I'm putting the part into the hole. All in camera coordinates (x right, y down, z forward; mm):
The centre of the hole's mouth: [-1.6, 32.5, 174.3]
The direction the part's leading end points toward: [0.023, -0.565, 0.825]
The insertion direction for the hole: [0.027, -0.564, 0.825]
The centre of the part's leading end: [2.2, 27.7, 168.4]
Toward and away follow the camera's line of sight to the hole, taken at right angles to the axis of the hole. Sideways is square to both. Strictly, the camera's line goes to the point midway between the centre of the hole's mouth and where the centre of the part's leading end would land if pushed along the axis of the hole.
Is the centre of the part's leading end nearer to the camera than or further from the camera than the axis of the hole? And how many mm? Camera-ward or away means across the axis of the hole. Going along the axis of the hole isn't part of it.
Nearer, 7.3 mm
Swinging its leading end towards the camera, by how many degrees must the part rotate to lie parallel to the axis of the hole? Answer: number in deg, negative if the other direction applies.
0
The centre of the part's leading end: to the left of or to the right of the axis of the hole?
Right
